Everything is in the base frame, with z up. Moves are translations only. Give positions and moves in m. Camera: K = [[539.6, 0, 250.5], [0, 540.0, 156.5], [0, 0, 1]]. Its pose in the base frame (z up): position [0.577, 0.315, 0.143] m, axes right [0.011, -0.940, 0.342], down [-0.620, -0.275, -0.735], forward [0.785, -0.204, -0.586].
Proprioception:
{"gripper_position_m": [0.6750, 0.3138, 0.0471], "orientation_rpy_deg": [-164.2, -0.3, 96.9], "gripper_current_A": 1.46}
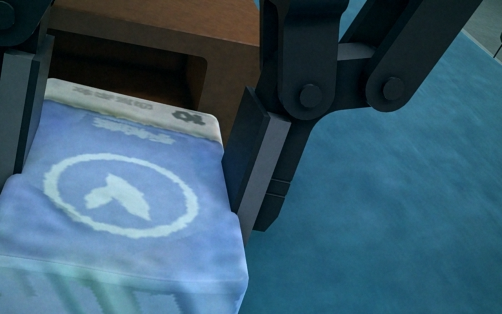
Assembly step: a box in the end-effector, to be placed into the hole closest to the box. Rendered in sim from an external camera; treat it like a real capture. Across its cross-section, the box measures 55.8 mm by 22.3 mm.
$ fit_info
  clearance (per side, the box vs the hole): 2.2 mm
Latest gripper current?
1.46 A

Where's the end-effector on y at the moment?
0.3138
